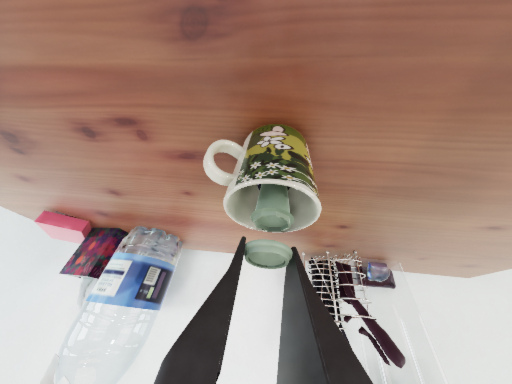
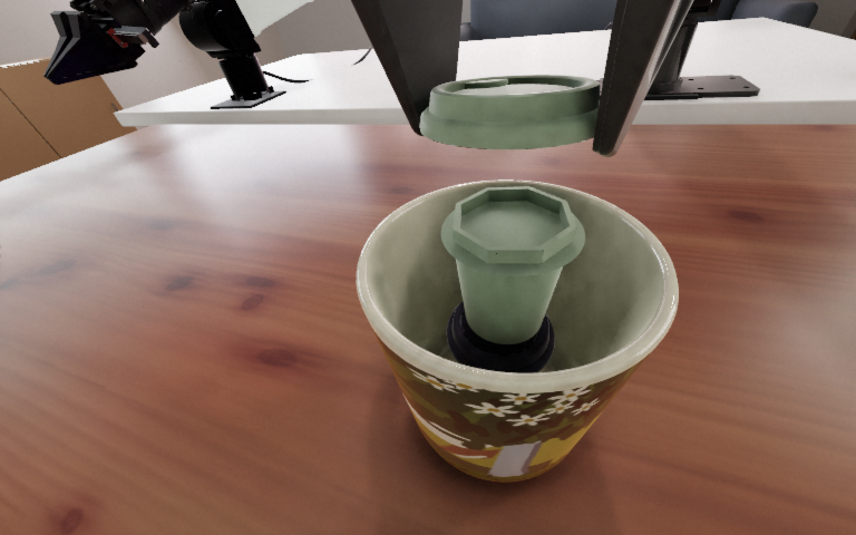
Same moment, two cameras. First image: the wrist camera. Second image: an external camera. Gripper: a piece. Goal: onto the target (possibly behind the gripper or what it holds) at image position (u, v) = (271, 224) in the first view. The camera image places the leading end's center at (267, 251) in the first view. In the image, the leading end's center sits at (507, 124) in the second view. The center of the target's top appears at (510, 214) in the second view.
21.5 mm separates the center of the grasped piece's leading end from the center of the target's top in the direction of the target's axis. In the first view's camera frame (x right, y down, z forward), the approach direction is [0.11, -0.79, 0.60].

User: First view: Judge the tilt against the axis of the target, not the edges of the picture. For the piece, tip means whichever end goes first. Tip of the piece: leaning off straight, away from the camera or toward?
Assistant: Away
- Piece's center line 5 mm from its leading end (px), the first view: (266, 257)
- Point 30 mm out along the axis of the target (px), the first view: (269, 263)
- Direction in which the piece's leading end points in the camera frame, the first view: [0.11, -0.73, 0.68]
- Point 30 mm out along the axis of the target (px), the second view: (522, 76)
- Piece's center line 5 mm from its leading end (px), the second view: (510, 97)
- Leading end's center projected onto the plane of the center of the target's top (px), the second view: (502, 214)
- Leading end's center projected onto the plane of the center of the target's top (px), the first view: (269, 224)
